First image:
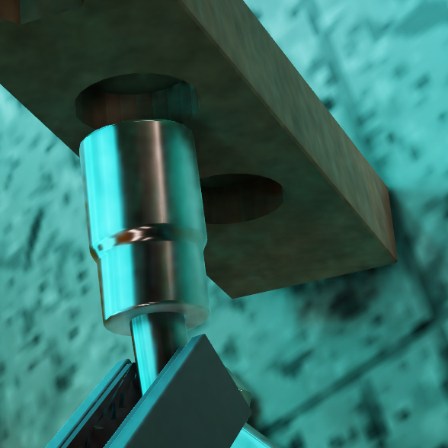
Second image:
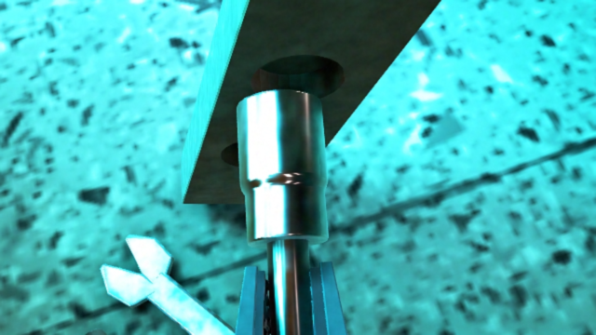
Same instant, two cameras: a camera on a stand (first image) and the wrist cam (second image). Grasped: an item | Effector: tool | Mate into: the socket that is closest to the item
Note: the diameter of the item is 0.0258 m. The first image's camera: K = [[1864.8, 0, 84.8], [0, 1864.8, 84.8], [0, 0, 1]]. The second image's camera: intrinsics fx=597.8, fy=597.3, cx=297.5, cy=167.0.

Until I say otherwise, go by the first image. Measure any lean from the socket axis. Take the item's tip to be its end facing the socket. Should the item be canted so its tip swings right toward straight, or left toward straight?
Right
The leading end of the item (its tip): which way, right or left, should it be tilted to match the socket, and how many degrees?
Right, 3°
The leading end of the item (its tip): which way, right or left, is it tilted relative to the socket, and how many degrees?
Left, 3°
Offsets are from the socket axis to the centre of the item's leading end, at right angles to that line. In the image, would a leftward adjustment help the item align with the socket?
No
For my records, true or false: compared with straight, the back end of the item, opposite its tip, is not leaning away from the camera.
False
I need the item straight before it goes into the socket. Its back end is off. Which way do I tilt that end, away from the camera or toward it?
Toward the camera.
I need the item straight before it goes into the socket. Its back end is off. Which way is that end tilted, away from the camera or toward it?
Away from the camera.
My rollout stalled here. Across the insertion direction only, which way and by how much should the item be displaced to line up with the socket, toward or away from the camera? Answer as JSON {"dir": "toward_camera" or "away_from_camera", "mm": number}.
{"dir": "toward_camera", "mm": 9.2}
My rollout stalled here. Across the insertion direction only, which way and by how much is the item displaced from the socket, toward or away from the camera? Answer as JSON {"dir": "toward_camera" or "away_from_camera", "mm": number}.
{"dir": "away_from_camera", "mm": 9.2}
